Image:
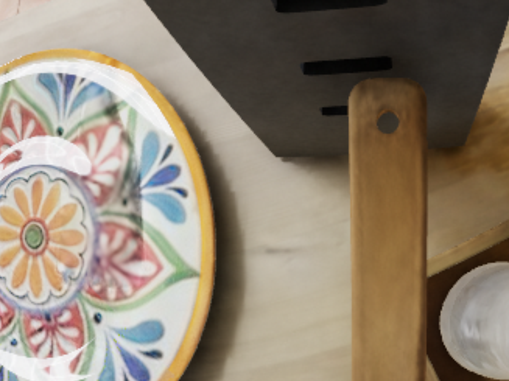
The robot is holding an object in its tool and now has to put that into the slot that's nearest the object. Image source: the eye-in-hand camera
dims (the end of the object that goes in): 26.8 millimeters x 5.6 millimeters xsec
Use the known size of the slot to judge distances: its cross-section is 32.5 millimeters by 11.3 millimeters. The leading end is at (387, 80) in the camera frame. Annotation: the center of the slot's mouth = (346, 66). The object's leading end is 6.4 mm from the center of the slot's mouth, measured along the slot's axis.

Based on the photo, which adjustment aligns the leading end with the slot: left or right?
Left
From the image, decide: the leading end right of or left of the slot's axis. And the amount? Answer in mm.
Right, 14.2 mm
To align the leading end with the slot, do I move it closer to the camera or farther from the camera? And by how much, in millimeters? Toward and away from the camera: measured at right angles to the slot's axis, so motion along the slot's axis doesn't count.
Farther, 0.6 mm
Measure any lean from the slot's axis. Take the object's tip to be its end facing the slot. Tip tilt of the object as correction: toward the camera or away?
As correction, the tip should be tilted 8° away from the camera.
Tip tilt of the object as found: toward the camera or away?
As found, the tip is tilted 8° toward the camera.
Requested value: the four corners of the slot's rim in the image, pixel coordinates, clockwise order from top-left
(298, 62), (391, 55), (392, 70), (304, 76)
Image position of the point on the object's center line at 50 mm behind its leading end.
(387, 225)
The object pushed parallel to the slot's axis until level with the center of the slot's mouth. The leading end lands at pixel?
(386, 63)
